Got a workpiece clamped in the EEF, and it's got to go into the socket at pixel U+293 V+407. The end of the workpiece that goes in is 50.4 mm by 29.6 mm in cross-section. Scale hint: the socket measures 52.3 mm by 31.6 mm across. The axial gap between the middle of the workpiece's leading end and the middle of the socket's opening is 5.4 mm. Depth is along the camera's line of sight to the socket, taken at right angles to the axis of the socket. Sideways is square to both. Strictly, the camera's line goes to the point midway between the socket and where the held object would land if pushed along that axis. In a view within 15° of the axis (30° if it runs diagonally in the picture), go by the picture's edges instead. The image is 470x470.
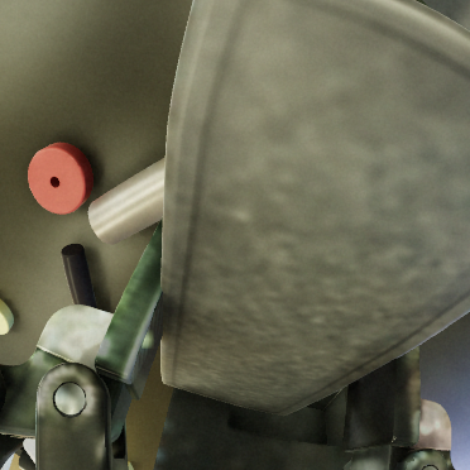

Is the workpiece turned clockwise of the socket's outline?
Yes.
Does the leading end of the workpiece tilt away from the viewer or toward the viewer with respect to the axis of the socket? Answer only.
Away
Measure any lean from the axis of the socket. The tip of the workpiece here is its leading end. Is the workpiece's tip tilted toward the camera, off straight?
No.
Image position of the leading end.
[231, 368]
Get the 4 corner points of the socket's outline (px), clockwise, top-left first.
[234, 363], [344, 387], [352, 447], [226, 428]
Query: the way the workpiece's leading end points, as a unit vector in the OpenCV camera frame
[-0.27, 0.57, 0.78]
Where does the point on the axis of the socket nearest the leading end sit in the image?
[298, 400]
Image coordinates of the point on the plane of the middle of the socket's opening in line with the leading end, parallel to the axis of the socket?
[228, 375]
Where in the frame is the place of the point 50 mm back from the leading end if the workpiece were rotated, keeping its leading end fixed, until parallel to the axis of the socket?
[275, 270]
